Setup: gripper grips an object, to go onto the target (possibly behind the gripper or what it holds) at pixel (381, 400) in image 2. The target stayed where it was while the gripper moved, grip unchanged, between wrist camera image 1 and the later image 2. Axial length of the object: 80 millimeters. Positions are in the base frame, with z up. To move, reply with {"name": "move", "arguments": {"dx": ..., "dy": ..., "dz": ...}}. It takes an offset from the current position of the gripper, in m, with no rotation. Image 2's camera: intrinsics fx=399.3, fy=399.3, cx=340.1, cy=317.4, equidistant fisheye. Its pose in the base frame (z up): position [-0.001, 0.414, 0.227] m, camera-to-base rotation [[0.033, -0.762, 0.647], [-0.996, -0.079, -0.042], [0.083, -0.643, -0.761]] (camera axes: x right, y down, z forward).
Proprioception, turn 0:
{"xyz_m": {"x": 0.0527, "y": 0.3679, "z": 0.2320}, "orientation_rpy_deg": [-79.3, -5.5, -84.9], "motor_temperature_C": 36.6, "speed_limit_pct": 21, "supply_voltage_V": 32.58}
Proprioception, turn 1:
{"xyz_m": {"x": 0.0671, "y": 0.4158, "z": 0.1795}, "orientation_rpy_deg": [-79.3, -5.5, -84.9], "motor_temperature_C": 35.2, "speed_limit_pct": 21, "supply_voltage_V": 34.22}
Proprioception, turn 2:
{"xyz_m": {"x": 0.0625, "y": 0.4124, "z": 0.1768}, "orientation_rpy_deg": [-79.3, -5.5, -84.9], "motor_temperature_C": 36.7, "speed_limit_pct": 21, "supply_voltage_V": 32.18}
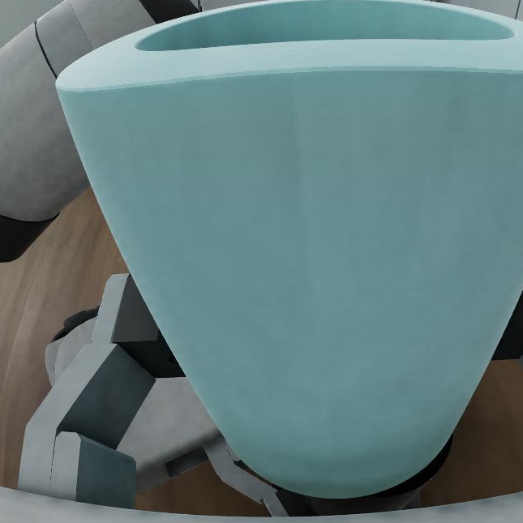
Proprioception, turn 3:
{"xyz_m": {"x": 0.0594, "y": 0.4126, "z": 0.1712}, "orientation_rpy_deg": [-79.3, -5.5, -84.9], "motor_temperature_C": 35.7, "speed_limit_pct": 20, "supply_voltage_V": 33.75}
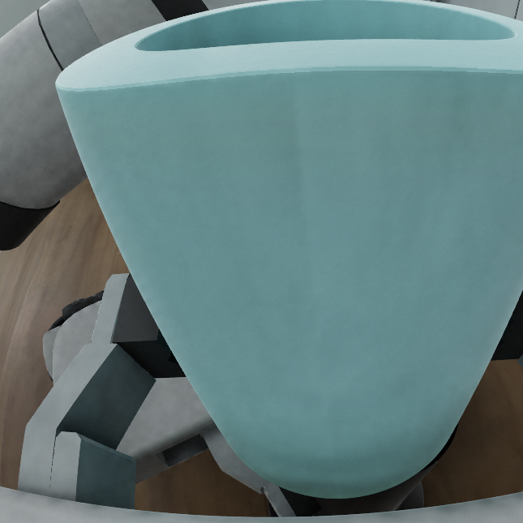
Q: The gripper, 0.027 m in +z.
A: {"name": "move", "arguments": {"dx": 0.0000, "dy": 0.0000, "dz": 0.0270}}
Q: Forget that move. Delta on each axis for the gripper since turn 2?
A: {"x": -0.0031, "y": 0.0002, "z": -0.0056}
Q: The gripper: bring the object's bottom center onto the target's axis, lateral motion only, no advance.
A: {"name": "move", "arguments": {"dx": -0.0015, "dy": -0.0128, "dz": 0.0000}}
